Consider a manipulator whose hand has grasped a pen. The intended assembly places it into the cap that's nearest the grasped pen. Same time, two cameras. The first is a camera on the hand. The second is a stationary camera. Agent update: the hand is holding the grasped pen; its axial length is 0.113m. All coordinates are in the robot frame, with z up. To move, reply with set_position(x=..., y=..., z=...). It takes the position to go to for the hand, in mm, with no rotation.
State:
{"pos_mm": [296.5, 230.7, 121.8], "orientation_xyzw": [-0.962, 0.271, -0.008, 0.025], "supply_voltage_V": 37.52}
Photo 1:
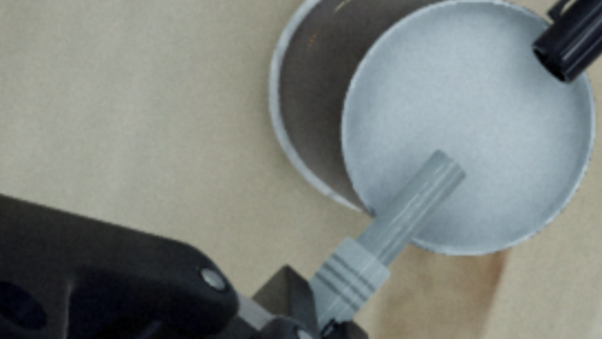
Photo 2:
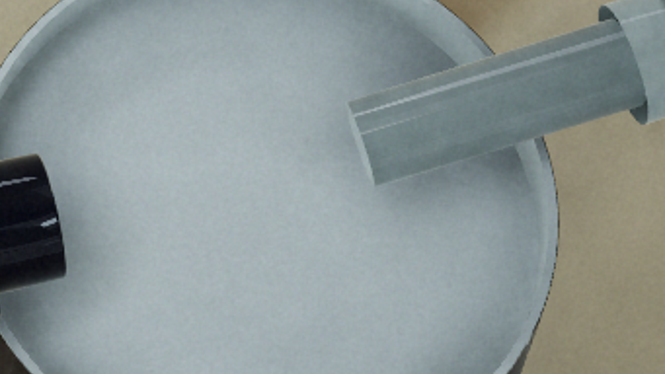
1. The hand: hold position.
set_position(x=296.5, y=230.7, z=121.8)
